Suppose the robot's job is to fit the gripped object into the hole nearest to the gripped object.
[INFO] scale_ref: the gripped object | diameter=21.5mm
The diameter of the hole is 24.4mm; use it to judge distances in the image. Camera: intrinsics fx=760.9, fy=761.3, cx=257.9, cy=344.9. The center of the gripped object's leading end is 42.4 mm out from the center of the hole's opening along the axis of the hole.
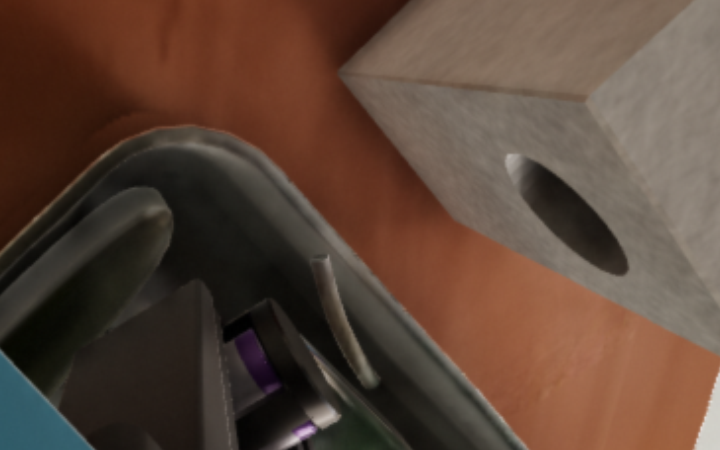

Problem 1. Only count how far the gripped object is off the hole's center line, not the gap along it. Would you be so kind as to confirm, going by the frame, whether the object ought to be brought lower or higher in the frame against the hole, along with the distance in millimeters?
Lower, 10.2 mm
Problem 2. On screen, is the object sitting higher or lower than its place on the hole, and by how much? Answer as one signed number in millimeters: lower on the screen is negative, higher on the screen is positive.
+10.2 mm
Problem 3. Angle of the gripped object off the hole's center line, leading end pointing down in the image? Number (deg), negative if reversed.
+11
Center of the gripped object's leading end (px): (306,356)
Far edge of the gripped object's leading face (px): (312,354)
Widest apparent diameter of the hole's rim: 167 px
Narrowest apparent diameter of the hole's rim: 45 px
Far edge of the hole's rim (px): (546,226)
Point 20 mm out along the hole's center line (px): (461,306)
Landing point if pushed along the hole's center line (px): (519,162)
